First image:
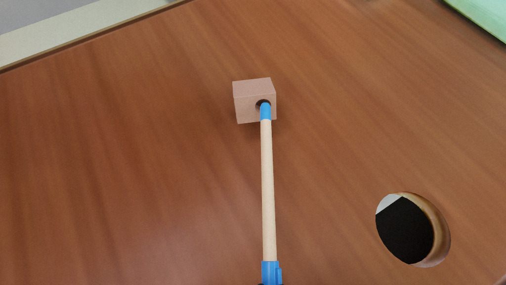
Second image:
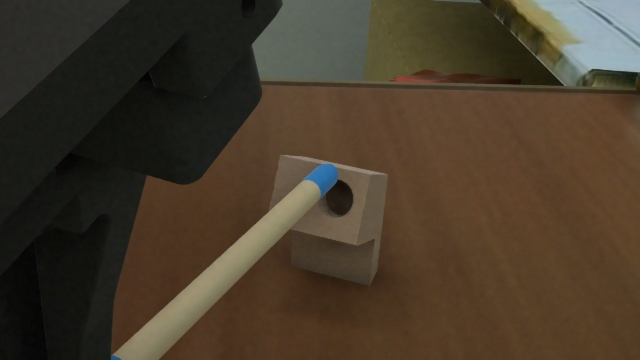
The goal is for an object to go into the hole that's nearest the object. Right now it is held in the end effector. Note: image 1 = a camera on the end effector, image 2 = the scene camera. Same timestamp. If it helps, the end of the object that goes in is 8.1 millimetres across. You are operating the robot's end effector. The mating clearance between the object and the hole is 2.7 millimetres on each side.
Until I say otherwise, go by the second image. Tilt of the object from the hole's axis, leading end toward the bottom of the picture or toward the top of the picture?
up

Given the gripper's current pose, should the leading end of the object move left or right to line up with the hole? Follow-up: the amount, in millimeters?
left, 2.1 mm

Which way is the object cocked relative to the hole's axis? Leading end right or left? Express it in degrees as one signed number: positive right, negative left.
+12

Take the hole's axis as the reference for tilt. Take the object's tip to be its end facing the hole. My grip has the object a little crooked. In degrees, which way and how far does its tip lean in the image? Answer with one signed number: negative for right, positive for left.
-12°

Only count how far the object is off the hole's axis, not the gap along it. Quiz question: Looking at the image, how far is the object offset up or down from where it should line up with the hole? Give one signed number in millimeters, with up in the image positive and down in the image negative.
+9.2 mm

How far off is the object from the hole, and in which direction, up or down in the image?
9.2 mm up

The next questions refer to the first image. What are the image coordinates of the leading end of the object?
(265, 104)

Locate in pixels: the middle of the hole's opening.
(263, 106)

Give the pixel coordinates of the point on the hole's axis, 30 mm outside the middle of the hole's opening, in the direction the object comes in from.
(268, 127)

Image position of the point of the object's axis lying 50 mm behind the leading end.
(267, 169)

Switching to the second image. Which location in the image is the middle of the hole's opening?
(334, 198)

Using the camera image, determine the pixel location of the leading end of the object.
(330, 171)

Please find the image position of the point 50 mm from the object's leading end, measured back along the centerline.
(249, 248)

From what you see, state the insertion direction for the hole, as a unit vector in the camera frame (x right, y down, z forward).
[0.28, -0.01, 0.96]

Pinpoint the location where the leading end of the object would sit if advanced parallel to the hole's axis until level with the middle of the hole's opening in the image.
(340, 171)

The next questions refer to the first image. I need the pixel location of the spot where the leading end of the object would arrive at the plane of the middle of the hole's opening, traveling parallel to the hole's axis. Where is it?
(262, 96)

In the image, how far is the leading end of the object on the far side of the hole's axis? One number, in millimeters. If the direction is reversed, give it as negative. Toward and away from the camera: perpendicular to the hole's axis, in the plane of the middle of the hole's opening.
-9.2

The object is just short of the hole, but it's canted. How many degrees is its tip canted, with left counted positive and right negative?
-12°

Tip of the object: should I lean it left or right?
Left.
